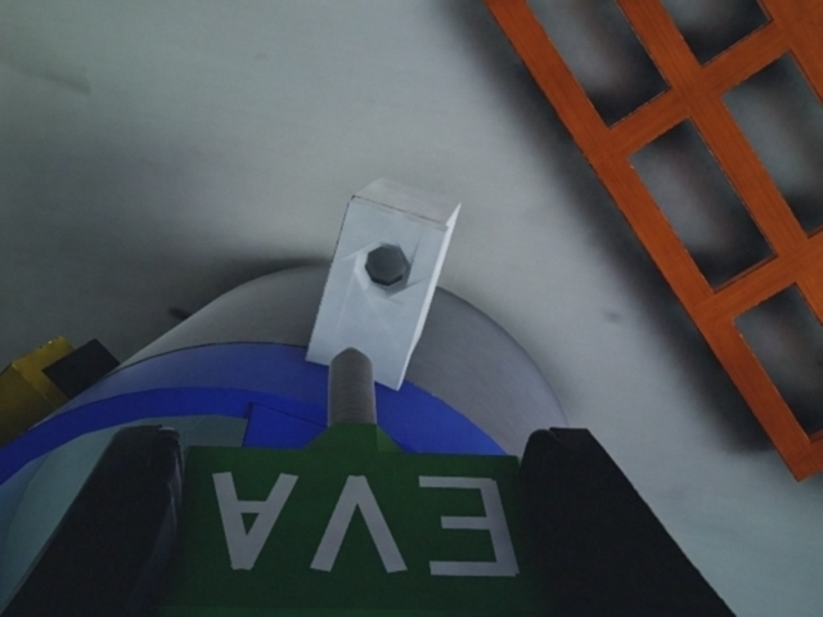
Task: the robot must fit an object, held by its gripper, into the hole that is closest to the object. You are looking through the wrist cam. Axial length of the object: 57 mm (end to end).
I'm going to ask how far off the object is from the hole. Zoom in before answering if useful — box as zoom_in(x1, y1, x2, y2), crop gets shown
zoom_in(200, 150, 550, 500)
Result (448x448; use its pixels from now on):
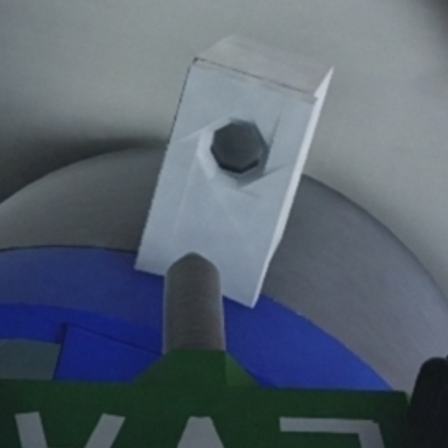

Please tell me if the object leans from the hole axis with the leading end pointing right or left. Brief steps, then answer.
Leading end at (192, 259)
30 mm back along its center line: (195, 420)
If it were straight, that would be at (120, 362)
The difference has a component of 70.1 px right
At about 11.42 px/mm, that's 70.1 / 11.42 = 6.1 mm
Its tail end leans asin(6.1 / 30) = 12° that way, so its leading end points left
=> left

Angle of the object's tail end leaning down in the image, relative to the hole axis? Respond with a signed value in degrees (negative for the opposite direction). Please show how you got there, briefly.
Leading end at (192, 259)
30 mm back along its center line: (195, 420)
If it were straight, that would be at (120, 362)
The difference has a component of 59.0 px down in the image
At about 10.85 px/mm, that's 59.0 / 10.85 = 5.4 mm
Its tail end leans asin(5.4 / 30) = 10° that way, so its leading end points up in the image
=> 10

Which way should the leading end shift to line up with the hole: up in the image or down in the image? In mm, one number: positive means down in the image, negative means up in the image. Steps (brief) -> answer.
Leading end at (192, 259), hole at (231, 153)
Gap along the axis ≈ 35.2 mm
Pushed straight in, it lands at (244, 185)
Its miss has a component of 31.8 px down in the image
Scale that way ≈ 7.1 px/mm
Offset = 31.8 / 7.1 = 4.5 mm
=> -4.5

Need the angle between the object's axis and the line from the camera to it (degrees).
28
